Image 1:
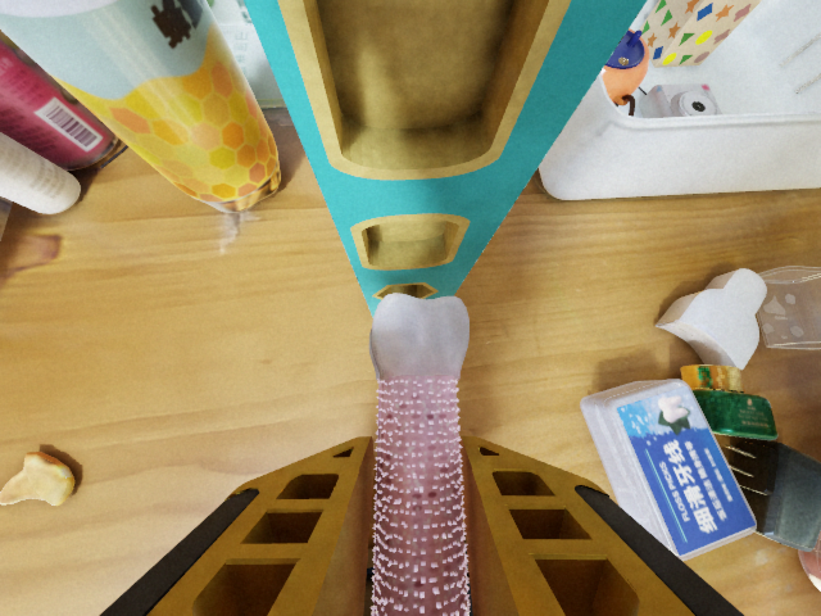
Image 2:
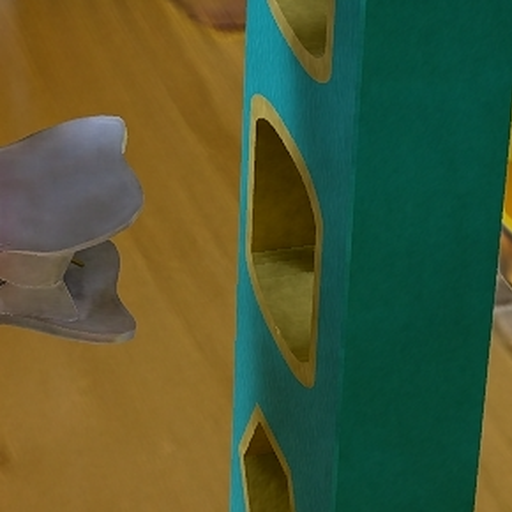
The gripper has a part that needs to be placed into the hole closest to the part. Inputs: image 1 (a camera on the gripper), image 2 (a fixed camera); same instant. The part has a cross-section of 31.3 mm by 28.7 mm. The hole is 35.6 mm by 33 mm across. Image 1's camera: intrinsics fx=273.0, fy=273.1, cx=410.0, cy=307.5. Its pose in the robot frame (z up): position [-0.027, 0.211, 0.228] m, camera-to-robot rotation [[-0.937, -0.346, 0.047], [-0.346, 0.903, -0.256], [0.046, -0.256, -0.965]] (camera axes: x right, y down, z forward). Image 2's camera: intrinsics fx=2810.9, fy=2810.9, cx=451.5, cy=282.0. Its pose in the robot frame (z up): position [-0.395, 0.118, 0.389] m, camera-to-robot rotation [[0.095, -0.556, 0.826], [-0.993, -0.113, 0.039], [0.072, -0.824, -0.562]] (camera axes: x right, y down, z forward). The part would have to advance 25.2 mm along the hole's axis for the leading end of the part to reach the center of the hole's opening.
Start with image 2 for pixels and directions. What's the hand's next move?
Swing the part's rear end 3° toward the bottom of the picture and 3° nearer to the camera, pivoting on its leading end. Roll it 8° anticlockwise, as seen from its rear end. Shift the part 5 mm toward the bottom of the picture and 3 mm further from the camera. Then push it straight in.

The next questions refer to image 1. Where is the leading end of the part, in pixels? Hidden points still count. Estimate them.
[414, 307]

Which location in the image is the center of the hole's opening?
[409, 247]

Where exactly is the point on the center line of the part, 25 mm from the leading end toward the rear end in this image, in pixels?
[415, 385]

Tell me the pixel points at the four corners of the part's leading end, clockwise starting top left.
[385, 290], [464, 294], [435, 319], [377, 317]

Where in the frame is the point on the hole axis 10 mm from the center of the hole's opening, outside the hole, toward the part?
[411, 271]

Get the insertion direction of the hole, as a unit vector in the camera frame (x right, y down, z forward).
[-0.09, -0.96, 0.25]

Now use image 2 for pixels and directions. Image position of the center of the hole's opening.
[282, 240]

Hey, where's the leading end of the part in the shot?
[131, 227]

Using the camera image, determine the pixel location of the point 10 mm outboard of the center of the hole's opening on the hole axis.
[223, 248]

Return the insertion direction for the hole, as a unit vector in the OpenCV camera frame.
[0.94, -0.14, 0.32]

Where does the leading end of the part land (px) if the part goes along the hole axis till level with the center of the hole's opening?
[282, 207]

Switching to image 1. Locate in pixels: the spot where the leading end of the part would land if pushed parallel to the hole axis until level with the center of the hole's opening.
[408, 239]

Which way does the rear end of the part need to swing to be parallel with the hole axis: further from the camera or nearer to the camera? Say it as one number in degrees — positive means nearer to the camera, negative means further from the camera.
-1

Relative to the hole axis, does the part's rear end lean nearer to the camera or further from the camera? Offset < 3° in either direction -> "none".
none
